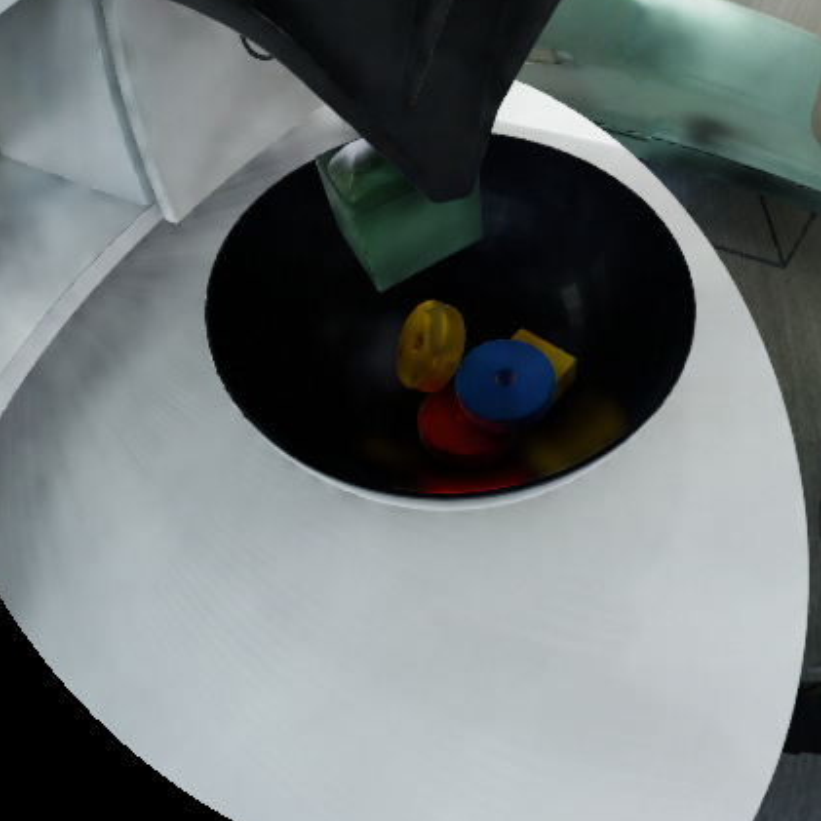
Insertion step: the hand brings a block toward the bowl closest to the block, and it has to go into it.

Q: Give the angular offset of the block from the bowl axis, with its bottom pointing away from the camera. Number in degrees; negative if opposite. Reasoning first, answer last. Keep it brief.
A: Bottom at (406, 231)
20 mm back along its center line: (396, 184)
If it were straight, that would be at (403, 181)
The difference has a component of 2.8 px toward the camera
At about 1.77 px/mm, that's 2.8 / 1.77 = 1.6 mm
Its upper end leans asin(1.6 / 20) = 5° that way, so its bottom points away from the camera
=> +5
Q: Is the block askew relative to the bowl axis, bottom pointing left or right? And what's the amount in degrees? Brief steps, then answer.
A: Bottom at (406, 231)
20 mm back along its center line: (396, 184)
If it were straight, that would be at (403, 181)
The difference has a component of 6.7 px left
At about 3.24 px/mm, that's 6.7 / 3.24 = 2.1 mm
Its upper end leans asin(2.1 / 20) = 6° that way, so its bottom points right
=> Right, 6 degrees
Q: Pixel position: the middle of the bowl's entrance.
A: (449, 241)
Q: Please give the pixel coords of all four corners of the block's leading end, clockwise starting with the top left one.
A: (337, 226), (429, 182), (484, 238), (380, 294)
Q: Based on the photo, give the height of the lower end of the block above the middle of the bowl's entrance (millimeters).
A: 3.7 mm
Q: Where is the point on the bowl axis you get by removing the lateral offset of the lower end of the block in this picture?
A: (449, 232)
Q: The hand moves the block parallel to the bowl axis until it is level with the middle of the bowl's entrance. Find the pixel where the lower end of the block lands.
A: (407, 240)
